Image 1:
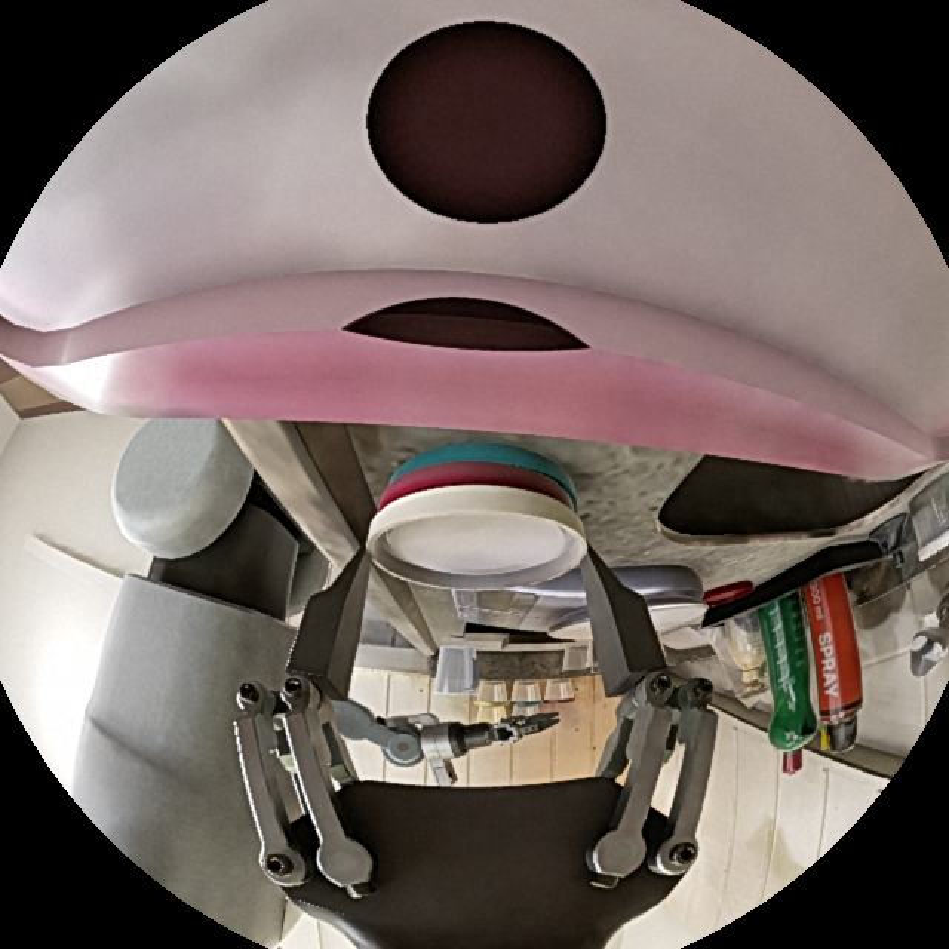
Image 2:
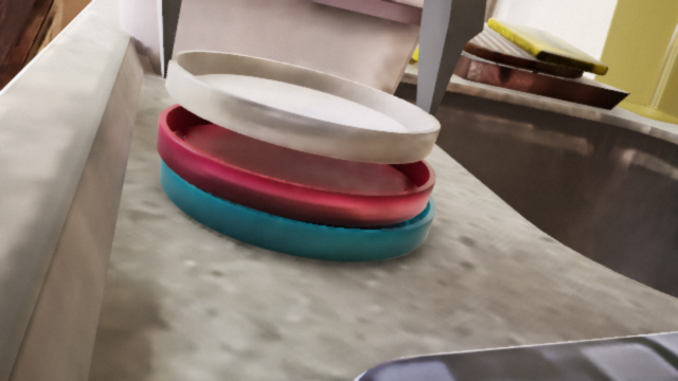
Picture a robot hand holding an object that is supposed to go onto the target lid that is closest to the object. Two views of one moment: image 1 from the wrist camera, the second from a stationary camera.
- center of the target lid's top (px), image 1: [475, 535]
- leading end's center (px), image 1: [476, 540]
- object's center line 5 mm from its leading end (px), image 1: [476, 552]
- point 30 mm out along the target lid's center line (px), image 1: [473, 607]
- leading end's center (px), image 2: [301, 116]
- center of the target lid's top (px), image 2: [301, 141]
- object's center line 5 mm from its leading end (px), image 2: [305, 100]
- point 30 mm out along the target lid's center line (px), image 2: [324, 39]
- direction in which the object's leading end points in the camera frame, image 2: [-0.25, 0.92, 0.30]
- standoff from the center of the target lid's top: 5.4 mm
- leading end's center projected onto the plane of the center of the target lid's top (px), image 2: [297, 133]
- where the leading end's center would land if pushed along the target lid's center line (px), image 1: [477, 527]
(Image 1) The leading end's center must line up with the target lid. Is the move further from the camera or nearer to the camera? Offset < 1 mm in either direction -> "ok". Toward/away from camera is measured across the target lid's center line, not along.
further
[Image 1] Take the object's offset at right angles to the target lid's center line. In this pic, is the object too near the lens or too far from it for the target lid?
Too near
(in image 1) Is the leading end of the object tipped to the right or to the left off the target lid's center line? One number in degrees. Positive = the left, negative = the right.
1.5
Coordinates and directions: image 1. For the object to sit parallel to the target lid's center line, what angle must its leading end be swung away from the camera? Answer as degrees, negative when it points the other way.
-0.6
